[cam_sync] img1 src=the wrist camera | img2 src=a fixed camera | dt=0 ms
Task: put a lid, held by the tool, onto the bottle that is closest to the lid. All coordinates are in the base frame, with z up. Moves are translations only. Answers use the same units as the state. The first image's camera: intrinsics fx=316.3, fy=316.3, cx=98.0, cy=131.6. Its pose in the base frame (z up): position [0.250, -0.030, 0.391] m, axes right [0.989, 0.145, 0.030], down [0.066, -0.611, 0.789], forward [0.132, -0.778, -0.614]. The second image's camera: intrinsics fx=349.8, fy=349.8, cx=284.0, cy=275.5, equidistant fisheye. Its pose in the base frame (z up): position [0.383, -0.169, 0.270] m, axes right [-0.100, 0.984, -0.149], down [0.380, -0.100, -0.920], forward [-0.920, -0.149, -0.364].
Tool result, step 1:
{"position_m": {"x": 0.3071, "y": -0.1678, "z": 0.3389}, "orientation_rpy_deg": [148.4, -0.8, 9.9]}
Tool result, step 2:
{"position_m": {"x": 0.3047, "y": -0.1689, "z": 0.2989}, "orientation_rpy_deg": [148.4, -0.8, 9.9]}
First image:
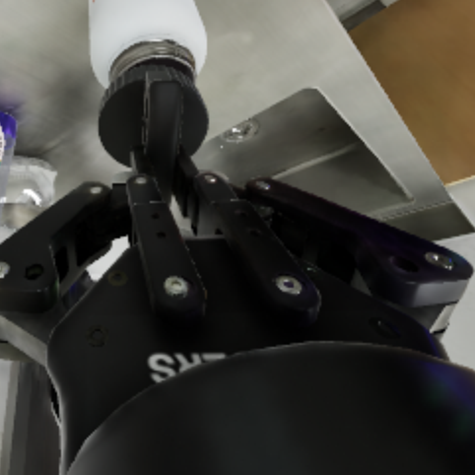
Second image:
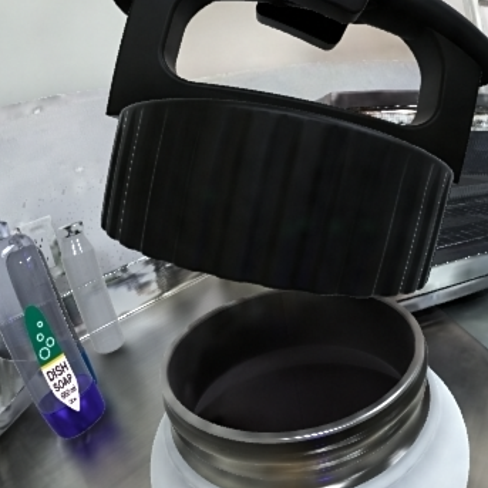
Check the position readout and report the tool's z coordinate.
0.2989

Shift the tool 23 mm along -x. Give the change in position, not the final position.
{"x": -0.0230, "y": 0.0000, "z": 0.0000}

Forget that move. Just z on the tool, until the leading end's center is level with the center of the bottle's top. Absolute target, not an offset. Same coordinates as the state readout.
{"x": 0.3047, "y": -0.1689, "z": 0.2773}

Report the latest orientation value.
[148.4, -0.8, 9.9]
